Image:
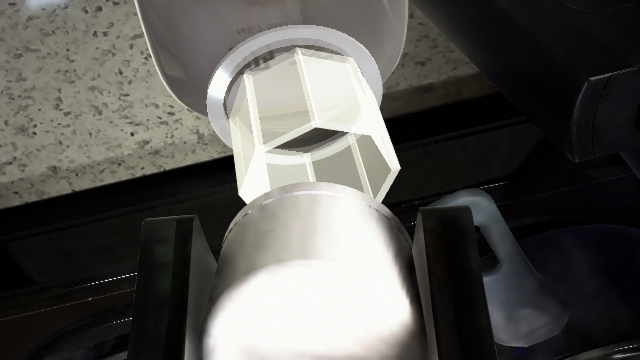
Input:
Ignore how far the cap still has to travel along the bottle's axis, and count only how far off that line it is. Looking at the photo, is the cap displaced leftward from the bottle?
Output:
Yes
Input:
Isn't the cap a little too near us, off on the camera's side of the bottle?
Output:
No
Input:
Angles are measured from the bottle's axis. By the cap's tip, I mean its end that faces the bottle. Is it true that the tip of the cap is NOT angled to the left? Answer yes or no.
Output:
yes
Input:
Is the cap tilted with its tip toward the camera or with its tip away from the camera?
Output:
It's tilted 21.9° with its tip away from the camera.
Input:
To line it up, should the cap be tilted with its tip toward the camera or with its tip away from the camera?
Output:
Tilt it 21.9° with its tip toward the camera.
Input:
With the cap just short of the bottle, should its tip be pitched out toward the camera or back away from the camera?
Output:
Out toward the camera
